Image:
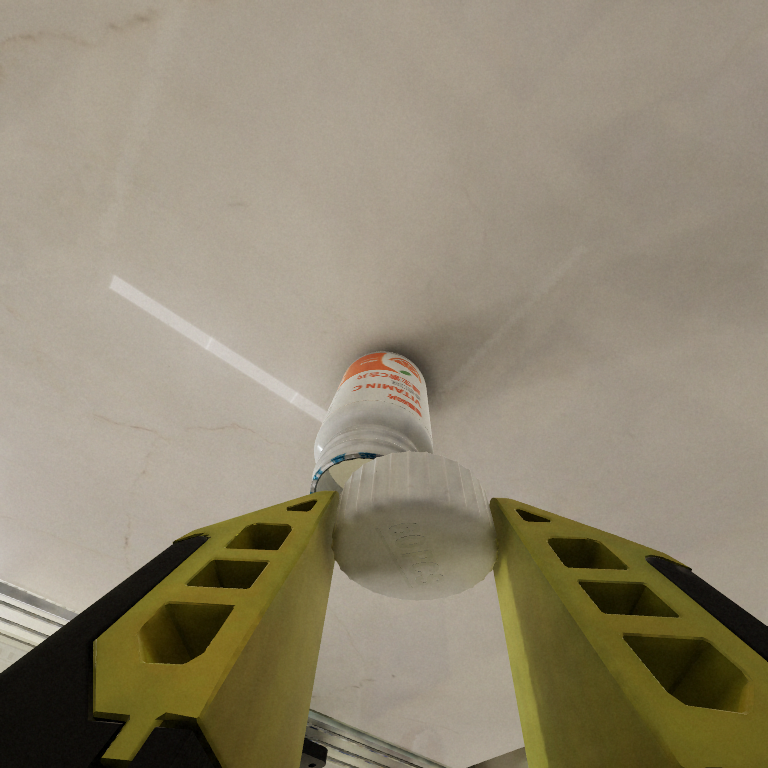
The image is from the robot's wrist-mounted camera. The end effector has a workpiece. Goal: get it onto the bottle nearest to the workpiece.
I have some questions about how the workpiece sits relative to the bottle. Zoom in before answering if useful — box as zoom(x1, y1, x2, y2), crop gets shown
zoom(210, 330, 570, 690)
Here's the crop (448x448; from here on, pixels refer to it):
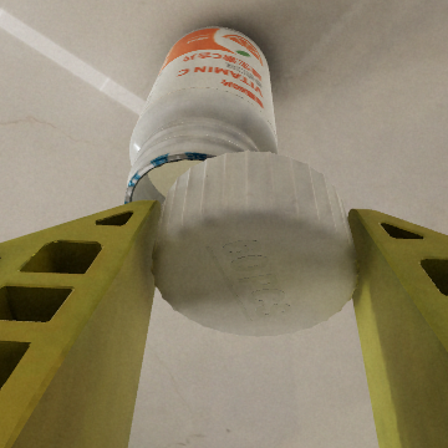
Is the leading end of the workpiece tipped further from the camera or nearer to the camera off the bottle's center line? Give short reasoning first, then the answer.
If it were straight, the workpiece would be seen about 46° from end-on
It's seen about 49° from end-on
Its back end leans 49 - 46 = 3° further from the camera, so its leading end points nearer to the camera
Final answer: nearer
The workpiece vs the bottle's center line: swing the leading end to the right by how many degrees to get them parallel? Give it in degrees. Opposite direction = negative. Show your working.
Leading end at (252, 219)
10 mm back along its center line: (252, 258)
If it were straight, that would be at (252, 256)
The difference has a component of 0.6 px to the right
At about 4.78 px/mm, that's 0.6 / 4.78 = 0.1 mm
Its back end leans asin(0.1 / 10) = 1° that way, so its leading end points to the left
Final answer: 1
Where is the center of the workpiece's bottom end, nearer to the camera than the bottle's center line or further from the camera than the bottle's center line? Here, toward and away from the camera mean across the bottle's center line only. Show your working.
Leading end at (252, 219), bottle at (195, 212)
Gap along the axis ≈ 4.2 mm
Pushed straight on, it lands at (251, 206)
Its miss has a component of 10.6 px nearer to the camera
Scale that way ≈ 3.07 px/mm
Offset = 10.6 / 3.07 = 3.5 mm
Final answer: nearer
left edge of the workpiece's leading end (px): (161, 212)
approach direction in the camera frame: [0.07, -0.43, 0.90]
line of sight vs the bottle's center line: 46°
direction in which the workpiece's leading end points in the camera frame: [0.06, -0.48, 0.87]
